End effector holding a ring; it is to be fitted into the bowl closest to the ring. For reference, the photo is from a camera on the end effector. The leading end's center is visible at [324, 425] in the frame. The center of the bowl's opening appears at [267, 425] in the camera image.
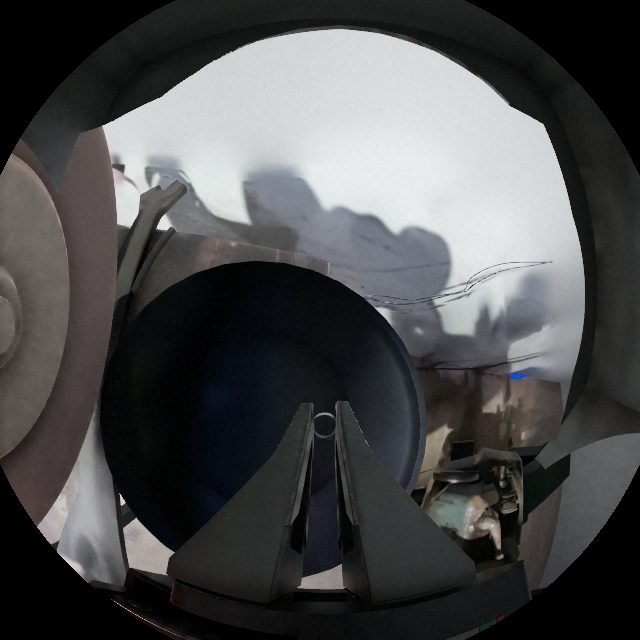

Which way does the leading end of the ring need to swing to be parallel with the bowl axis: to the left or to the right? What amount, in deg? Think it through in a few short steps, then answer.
Leading end at [324, 425]
10 mm back along its center line: [324, 430]
If it were straight, that would be at [331, 425]
The difference has a component of 6.3 px to the left
At about 2.36 px/mm, that's 6.3 / 2.36 = 2.7 mm
Its tail end leans asin(2.7 / 10) = 16° that way, so its leading end points to the right
So: left, 16°
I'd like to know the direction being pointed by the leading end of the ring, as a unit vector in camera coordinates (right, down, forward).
[0.02, 0.22, 0.98]
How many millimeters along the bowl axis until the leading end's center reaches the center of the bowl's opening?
Can't tell exactly when looking along the axis: about 6 to 19 mm. A side view would help.
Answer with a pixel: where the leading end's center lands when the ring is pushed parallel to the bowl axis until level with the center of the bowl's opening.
[315, 424]
